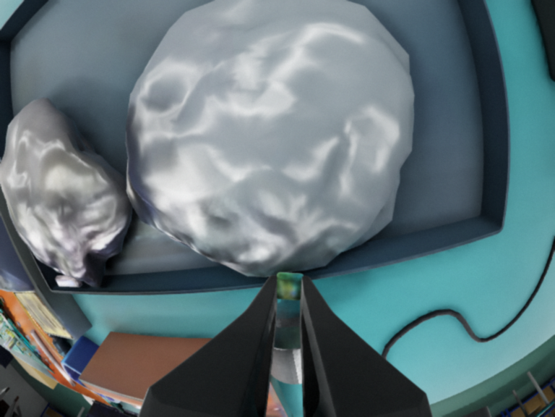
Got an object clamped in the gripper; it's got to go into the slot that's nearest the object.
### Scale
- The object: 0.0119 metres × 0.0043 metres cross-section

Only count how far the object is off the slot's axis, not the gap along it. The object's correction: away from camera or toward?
Toward the camera.
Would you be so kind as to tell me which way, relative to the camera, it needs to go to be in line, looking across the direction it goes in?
Toward the camera
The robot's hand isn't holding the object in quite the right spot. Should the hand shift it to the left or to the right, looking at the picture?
It should shift it to the left.
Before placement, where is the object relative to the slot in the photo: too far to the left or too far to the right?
It's too far to the right.
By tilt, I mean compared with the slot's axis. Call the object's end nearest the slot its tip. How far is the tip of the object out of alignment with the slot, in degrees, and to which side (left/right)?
11 degrees, left
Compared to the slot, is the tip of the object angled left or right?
Left.
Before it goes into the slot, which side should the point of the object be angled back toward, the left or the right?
It should be angled back toward the right.
